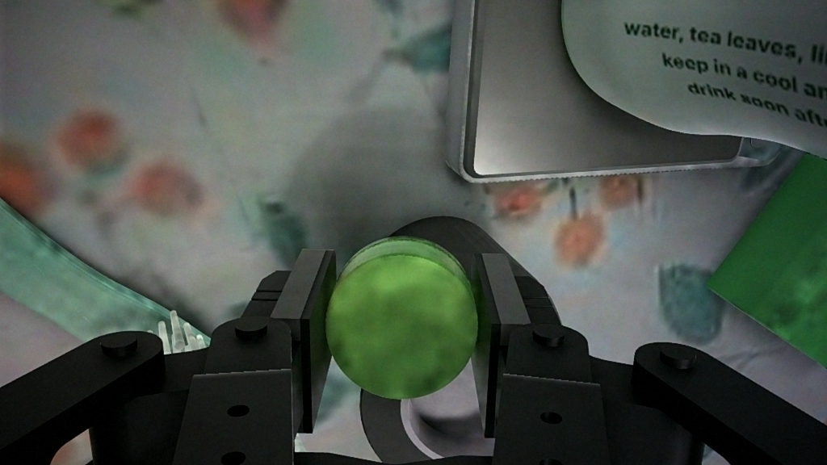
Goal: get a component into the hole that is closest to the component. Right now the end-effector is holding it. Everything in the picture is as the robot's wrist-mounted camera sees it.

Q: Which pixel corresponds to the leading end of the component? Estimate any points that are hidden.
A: (403, 304)
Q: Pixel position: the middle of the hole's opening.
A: (472, 409)
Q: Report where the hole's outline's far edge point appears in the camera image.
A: (474, 462)
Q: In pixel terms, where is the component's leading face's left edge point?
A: (333, 308)
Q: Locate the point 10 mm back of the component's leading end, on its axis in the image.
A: (402, 318)
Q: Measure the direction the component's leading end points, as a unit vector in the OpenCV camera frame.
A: [0.01, -0.18, 0.98]
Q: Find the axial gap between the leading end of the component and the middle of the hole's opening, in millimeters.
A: 14.9
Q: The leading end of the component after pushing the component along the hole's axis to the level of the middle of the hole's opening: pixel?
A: (404, 276)
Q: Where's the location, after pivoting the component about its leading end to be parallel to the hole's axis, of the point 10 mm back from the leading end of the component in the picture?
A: (402, 326)
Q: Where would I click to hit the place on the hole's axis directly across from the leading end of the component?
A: (477, 445)
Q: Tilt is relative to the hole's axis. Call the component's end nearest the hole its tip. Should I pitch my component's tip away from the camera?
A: No.
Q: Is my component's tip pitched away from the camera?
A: Yes.
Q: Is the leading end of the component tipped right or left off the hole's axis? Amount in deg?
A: 1° left
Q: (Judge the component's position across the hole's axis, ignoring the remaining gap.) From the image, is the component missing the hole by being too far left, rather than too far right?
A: Yes
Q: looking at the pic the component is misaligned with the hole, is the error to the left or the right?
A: to the left
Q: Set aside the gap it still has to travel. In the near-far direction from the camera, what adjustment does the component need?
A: Move it farther from the camera.
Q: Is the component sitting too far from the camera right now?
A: No
